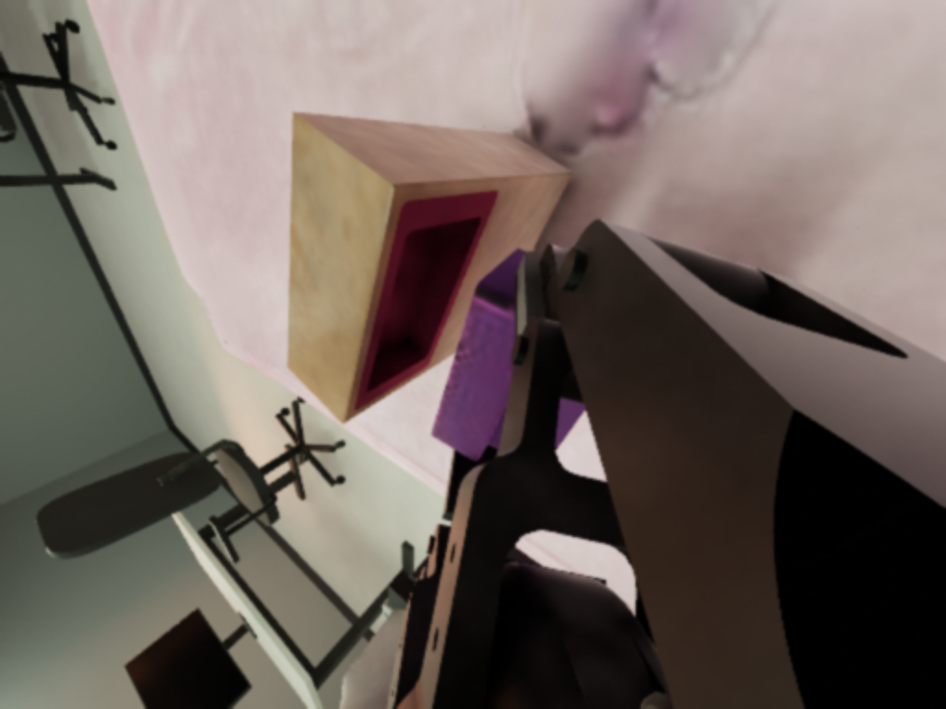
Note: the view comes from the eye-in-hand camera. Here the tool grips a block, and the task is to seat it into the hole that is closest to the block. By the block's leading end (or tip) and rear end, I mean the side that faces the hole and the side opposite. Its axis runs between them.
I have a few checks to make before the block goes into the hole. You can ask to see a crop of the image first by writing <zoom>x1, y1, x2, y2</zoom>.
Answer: <zoom>250, 130, 690, 570</zoom>
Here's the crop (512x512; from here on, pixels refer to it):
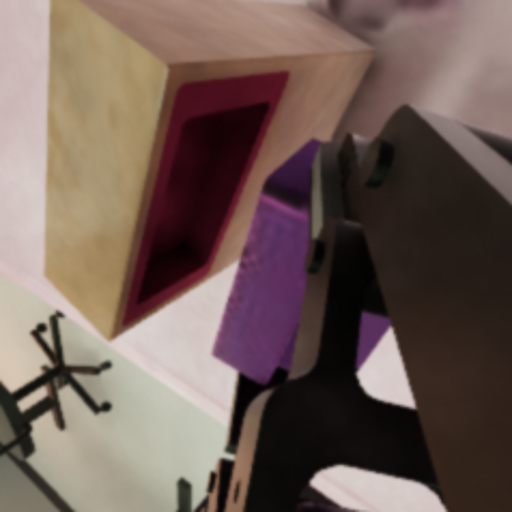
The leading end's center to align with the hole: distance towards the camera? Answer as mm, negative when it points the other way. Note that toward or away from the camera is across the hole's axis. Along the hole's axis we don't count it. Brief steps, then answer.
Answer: Leading end at (258, 254), hole at (198, 211)
Gap along the axis ≈ 21.0 mm
Pushed straight in, it lands at (205, 210)
Its miss has a component of 4.6 px further from the camera
Scale that way ≈ 1.49 px/mm
Offset = 4.6 / 1.49 = 3.1 mm
So: 3.1
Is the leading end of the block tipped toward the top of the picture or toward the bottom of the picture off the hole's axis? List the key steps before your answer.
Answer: Leading end at (258, 254)
30 mm back along its center line: (355, 305)
If it were straight, that would be at (342, 324)
The difference has a component of 23.3 px toward the top of the picture
At about 3.76 px/mm, that's 23.3 / 3.76 = 6.2 mm
Its rear end leans asin(6.2 / 30) = 12° that way, so its leading end points toward the bottom of the picture
So: down
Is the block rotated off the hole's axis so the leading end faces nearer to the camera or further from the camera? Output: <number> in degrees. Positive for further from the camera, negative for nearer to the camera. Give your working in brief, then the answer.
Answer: If it were straight, the block would be seen about 74° from end-on
It's seen about 79° from end-on
Its rear end leans 79 - 74 = 5° further from the camera, so its leading end points nearer to the camera
So: -5
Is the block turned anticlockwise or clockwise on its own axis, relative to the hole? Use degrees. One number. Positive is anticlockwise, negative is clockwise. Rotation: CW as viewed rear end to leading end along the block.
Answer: 1
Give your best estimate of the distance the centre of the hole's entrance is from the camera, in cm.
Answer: 12.2 cm
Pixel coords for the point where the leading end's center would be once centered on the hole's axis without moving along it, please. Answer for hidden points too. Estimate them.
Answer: (252, 256)
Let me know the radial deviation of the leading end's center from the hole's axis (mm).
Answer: 3.5 mm
